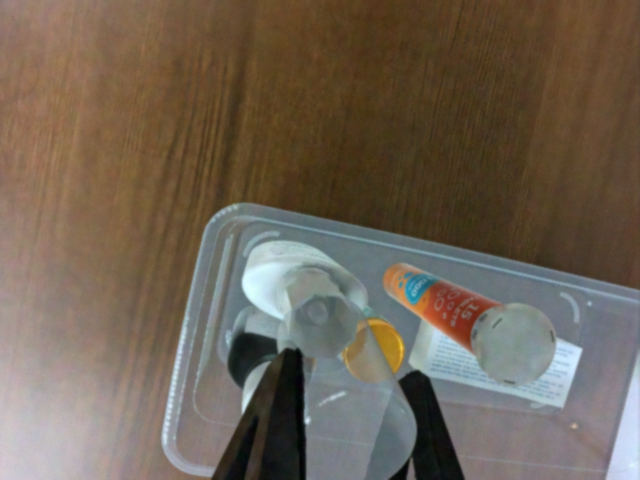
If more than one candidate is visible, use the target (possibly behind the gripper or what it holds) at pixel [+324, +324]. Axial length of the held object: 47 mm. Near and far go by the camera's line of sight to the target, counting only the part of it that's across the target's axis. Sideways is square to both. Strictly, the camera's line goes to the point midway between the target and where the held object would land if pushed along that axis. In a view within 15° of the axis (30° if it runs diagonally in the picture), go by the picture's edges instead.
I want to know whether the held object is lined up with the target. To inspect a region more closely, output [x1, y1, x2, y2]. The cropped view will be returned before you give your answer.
[210, 230, 460, 480]
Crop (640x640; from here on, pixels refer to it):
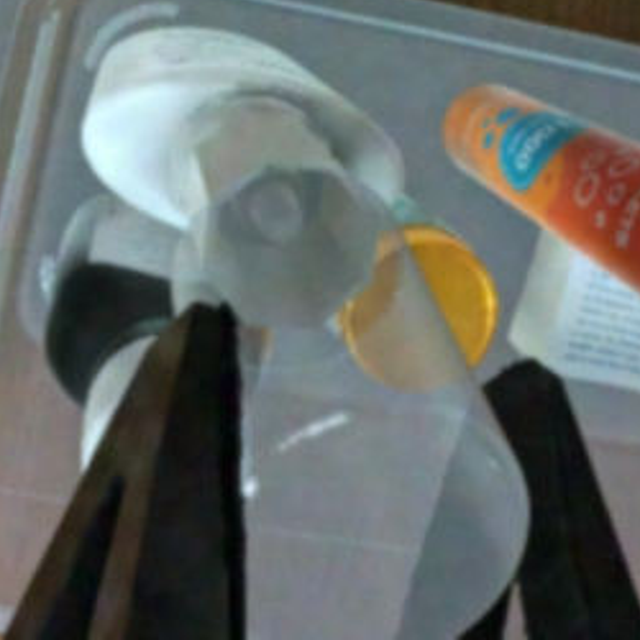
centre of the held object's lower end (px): x=290, y=272
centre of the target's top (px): x=292, y=243
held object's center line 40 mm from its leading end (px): x=358, y=497
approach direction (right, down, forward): [-0.15, -0.09, 0.98]
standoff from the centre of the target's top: 5.7 mm
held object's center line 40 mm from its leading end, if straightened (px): x=358, y=418
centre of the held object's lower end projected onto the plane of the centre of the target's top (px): x=283, y=258
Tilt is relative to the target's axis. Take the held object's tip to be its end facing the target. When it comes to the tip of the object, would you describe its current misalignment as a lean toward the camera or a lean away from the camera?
Toward
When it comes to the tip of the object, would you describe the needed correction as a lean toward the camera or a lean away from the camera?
Away
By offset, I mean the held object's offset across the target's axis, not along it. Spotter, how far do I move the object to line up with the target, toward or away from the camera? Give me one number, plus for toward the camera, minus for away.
+1.4 mm
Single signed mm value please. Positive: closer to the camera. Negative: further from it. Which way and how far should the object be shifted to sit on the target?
1.4
